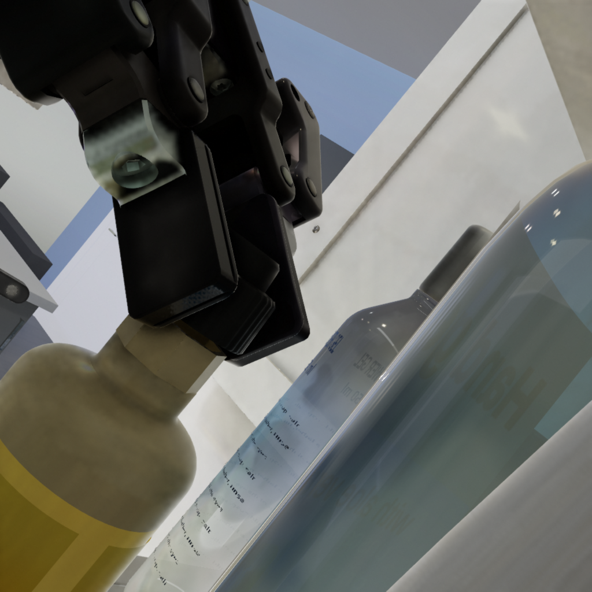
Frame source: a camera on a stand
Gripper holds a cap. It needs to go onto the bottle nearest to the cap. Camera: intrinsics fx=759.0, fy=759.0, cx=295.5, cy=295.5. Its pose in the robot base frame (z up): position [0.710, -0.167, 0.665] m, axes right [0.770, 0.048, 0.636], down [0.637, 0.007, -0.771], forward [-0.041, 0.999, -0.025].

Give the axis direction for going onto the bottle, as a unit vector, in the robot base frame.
[0.00, 0.00, -1.00]

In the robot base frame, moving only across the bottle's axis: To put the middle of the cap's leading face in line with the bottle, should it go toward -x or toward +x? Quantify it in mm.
+x, 0.5 mm

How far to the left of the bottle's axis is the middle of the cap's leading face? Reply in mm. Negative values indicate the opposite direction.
0.5

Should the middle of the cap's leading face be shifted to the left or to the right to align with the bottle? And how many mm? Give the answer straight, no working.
right, 0.5 mm

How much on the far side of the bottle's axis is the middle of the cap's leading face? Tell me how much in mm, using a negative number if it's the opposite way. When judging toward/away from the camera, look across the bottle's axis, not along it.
-0.5

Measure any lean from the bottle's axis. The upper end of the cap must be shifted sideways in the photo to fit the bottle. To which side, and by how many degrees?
Right, 3°

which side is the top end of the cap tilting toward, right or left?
left

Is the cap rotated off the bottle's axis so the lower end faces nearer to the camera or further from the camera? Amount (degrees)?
nearer, 2 deg

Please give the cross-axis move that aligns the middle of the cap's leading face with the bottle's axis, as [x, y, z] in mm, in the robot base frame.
[0.5, 0.6, 0.0]
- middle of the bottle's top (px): (187, 325)
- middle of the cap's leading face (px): (190, 317)
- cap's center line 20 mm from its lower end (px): (245, 243)
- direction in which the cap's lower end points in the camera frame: [-0.59, 0.80, 0.00]
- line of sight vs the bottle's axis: 82 deg
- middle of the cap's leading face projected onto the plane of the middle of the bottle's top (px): (185, 324)
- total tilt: 3 deg
